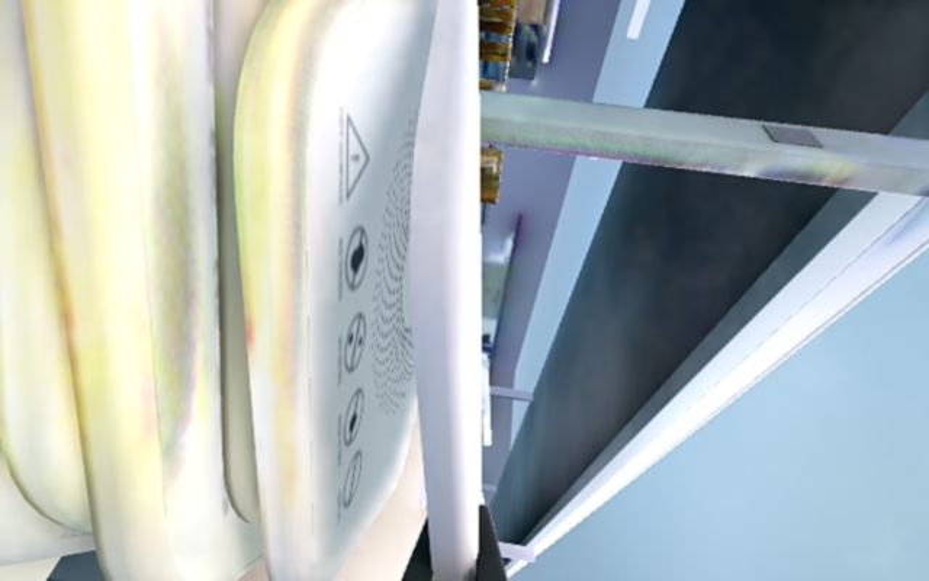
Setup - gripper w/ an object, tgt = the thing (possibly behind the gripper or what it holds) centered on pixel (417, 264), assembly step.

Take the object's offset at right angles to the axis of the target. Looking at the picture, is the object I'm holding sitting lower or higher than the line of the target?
lower
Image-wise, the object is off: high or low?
Low
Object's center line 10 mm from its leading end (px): (479, 301)
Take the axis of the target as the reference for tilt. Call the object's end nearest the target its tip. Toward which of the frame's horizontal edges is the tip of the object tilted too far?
Toward the bottom edge
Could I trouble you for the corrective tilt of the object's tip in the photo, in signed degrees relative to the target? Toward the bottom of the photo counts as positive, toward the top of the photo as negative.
-8°
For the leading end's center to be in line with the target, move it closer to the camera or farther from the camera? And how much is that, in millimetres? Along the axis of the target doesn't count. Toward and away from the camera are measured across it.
Can't tell exactly from this view: probably between 10.0 mm closer and 7.0 mm farther. I'd look again from closer, or from another side.
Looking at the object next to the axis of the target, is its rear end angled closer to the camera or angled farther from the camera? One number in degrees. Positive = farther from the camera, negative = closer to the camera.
1
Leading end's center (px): (458, 301)
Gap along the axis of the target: 22.6 mm
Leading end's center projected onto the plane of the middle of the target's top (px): (413, 295)
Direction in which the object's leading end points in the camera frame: [-1.00, 0.01, 0.05]
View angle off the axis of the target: 80°
